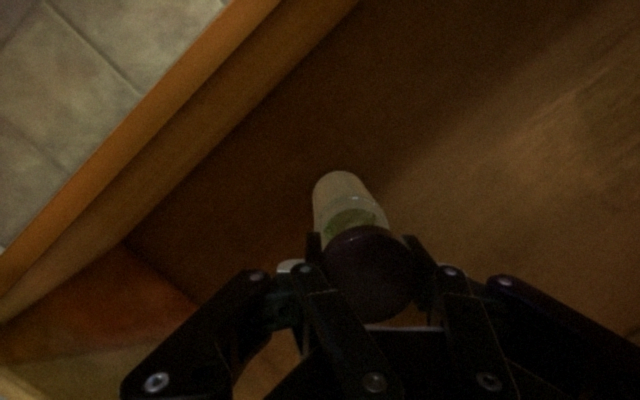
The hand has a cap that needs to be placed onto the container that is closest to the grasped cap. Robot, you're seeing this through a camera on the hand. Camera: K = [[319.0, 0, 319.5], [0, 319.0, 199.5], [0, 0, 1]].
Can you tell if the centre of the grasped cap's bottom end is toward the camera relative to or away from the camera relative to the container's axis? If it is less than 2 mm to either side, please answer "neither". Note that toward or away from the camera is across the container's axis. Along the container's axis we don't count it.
Away

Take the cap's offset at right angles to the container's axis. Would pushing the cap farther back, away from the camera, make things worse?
Yes

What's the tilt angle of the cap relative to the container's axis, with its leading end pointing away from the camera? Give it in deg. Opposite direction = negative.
0

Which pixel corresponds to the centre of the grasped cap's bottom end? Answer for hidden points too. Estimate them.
[365, 268]

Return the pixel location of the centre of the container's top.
[354, 239]

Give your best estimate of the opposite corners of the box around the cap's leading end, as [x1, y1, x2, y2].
[318, 224, 411, 309]

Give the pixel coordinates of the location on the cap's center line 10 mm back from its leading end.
[368, 279]

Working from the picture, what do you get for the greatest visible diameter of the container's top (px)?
73 px

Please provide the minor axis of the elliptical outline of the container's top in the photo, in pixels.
66 px

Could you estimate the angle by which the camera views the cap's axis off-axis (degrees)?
29°

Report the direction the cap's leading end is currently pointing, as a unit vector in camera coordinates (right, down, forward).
[-0.03, -0.26, 0.96]

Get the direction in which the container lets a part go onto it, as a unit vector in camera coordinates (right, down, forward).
[-0.03, -0.27, 0.96]

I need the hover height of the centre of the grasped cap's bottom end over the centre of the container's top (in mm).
20.1 mm

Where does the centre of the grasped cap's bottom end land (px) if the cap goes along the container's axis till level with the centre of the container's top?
[358, 250]

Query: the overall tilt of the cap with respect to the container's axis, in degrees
0°
